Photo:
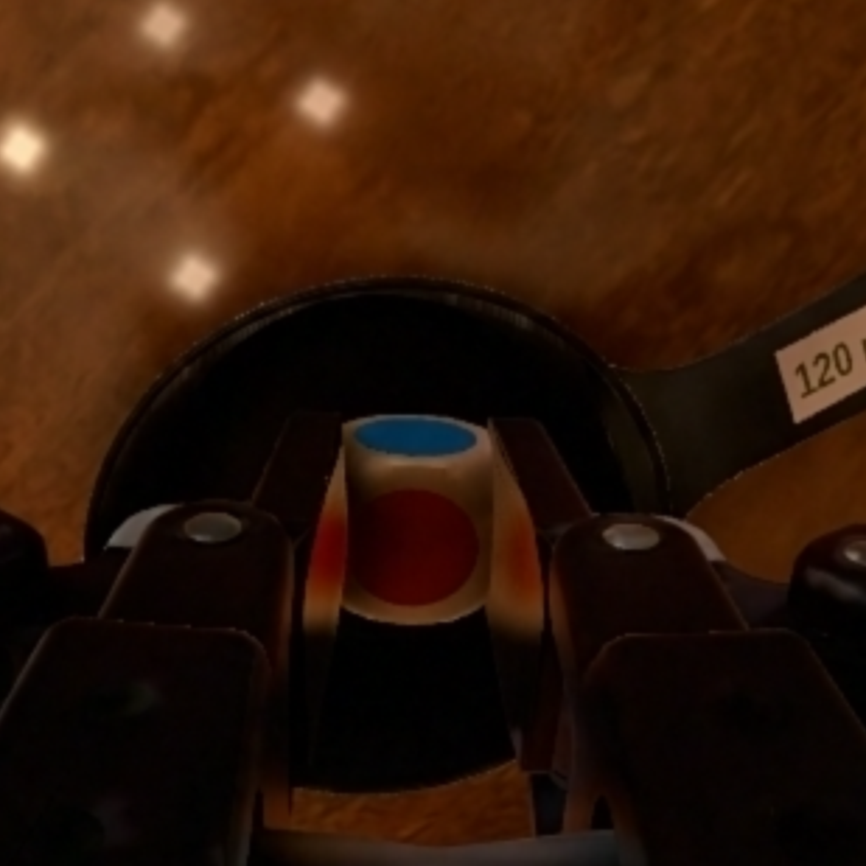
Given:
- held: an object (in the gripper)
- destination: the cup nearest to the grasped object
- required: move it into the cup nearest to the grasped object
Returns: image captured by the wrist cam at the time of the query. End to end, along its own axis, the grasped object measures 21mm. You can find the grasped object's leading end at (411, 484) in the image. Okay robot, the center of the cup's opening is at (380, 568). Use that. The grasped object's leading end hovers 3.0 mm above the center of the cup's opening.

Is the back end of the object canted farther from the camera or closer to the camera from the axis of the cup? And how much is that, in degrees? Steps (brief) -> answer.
Leading end at (411, 484)
20 mm back along its center line: (411, 545)
If it were straight, that would be at (427, 538)
The difference has a component of 4.1 px farther from the camera
At about 7.97 px/mm, that's 4.1 / 7.97 = 0.5 mm
Its back end leans asin(0.5 / 20) = 1° that way, so its leading end points closer to the camera
Final answer: Farther, 1 degree

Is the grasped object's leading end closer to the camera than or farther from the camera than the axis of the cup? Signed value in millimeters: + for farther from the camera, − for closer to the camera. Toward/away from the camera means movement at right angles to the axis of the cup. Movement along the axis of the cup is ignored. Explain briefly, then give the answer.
Leading end at (411, 484), cup at (380, 568)
Gap along the axis ≈ 3.0 mm
Pushed straight in, it lands at (409, 478)
Its miss has a component of 81.6 px closer to the camera
Scale that way ≈ 6.59 px/mm
Offset = 81.6 / 6.59 = 12.4 mm
Final answer: -12.4

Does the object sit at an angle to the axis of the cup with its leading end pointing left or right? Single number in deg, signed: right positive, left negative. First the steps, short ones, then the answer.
Leading end at (411, 484)
20 mm back along its center line: (411, 545)
If it were straight, that would be at (427, 538)
The difference has a component of 17.8 px left
At about 8.79 px/mm, that's 17.8 / 8.79 = 2.0 mm
Its back end leans asin(2.0 / 20) = 6° that way, so its leading end points right
Final answer: 6

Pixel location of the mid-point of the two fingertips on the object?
(411, 490)

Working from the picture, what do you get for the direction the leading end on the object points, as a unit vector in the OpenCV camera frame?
[0.04, -0.09, 1.00]

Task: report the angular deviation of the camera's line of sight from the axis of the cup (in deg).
24 degrees

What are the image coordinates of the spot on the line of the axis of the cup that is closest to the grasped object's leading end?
(381, 576)

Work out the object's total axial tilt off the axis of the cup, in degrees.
6 degrees

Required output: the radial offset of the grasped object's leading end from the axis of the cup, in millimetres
14.1 mm
